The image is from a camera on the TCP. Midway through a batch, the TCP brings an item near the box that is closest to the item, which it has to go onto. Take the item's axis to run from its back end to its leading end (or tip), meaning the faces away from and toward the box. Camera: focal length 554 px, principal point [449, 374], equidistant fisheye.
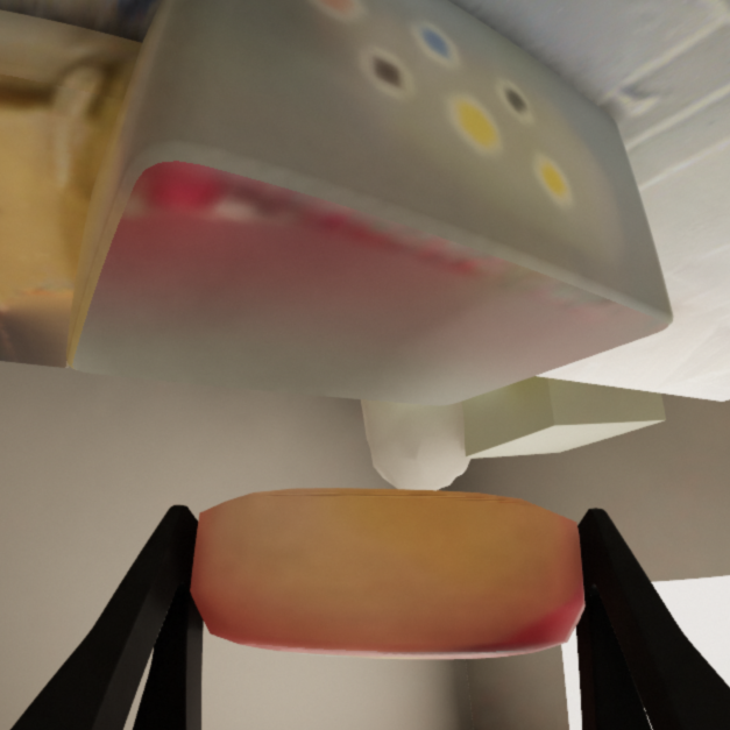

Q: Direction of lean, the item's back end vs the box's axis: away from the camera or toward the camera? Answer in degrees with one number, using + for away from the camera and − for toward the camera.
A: -14

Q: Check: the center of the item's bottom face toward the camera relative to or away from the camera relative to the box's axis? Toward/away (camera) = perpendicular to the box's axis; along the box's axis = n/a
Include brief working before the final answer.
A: Leading end at [392, 561], box at [373, 345]
Gap along the axis ≈ 55.0 mm
Pushed straight on, it lands at [375, 380]
Its miss has a component of 35.1 px away from the camera
Scale that way ≈ 1.05 px/mm
Offset = 35.1 / 1.05 = 33.4 mm
So: Away

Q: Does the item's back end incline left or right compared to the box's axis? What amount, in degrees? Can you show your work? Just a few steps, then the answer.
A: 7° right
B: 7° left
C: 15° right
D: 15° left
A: Leading end at [392, 561]
20 mm back along its center line: [391, 629]
If it were straight, that would be at [400, 627]
The difference has a component of 8.3 px left
At about 3.47 px/mm, that's 8.3 / 3.47 = 2.4 mm
Its back end leans asin(2.4 / 20) = 7° that way, so its leading end points right
So: B

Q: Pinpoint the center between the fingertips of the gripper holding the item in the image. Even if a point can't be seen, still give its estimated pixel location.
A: [386, 524]

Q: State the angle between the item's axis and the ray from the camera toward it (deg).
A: 79°

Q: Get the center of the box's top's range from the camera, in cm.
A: 13.8 cm

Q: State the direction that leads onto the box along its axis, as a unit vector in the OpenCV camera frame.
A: [-0.11, -0.96, 0.26]

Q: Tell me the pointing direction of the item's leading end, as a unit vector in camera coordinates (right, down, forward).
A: [-0.01, -0.87, 0.50]

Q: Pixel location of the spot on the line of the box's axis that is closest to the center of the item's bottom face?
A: [393, 570]
